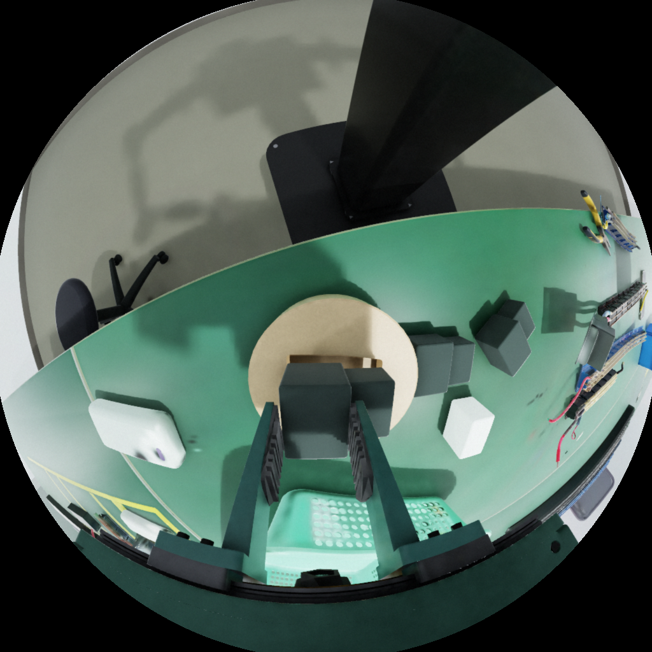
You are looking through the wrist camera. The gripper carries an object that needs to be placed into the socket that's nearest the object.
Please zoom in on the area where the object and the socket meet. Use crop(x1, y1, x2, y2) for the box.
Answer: crop(260, 320, 430, 490)
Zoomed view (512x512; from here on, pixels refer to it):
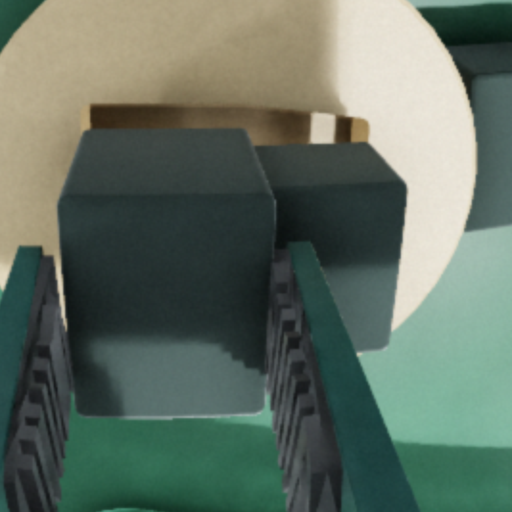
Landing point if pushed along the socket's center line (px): (224, 202)
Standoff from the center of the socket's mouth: 11.0 mm
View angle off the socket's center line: 28°

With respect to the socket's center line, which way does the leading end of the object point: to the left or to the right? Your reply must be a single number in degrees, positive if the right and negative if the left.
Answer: -2
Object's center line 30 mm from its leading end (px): (243, 295)
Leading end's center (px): (228, 225)

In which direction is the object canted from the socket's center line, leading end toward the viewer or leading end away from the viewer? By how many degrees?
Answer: Away, 4°

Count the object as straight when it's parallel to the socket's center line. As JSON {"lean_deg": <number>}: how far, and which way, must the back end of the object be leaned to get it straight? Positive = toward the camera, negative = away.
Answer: {"lean_deg": -4}
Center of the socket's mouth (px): (226, 203)
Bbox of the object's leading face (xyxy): [81, 125, 370, 315]
